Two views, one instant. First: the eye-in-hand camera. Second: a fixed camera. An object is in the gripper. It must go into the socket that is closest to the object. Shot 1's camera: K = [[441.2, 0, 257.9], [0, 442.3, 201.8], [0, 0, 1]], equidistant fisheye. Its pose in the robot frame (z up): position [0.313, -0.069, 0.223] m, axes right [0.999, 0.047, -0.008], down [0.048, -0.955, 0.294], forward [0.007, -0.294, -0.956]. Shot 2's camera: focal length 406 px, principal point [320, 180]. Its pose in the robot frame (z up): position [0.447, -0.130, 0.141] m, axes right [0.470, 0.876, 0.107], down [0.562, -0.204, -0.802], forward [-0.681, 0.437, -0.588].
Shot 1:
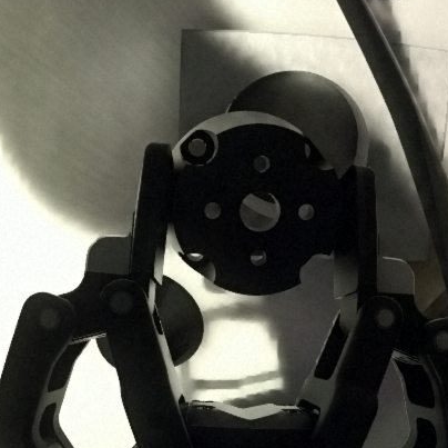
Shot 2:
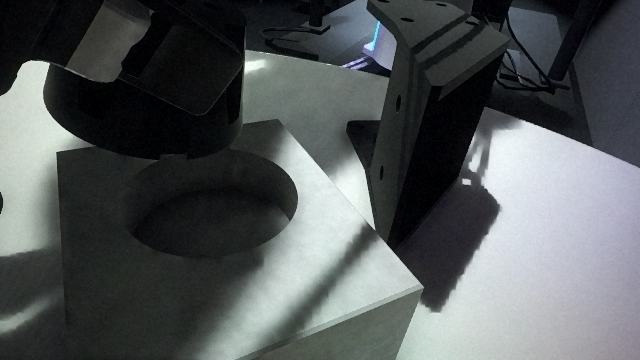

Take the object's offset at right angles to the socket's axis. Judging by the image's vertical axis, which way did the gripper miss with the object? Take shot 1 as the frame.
Down

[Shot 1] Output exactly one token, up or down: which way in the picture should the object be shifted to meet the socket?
up

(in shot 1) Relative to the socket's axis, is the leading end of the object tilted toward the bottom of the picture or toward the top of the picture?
down

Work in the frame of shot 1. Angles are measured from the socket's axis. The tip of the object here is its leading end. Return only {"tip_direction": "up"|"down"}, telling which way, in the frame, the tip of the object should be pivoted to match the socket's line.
{"tip_direction": "up"}

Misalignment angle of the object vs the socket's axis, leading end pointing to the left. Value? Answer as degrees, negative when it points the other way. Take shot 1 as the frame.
8

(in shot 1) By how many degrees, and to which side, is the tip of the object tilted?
8° to the left
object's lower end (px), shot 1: [246, 199]
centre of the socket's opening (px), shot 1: [294, 147]
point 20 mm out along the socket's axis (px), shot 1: [297, 157]
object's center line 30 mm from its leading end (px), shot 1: [257, 208]
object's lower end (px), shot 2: [152, 103]
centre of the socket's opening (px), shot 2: [212, 194]
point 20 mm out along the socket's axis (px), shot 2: [210, 148]
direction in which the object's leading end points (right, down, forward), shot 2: [-0.35, 0.75, 0.57]
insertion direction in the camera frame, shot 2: [-0.11, 0.80, 0.59]
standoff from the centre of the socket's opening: 30.5 mm
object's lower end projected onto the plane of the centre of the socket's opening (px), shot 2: [163, 174]
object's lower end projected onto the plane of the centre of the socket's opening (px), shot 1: [248, 178]
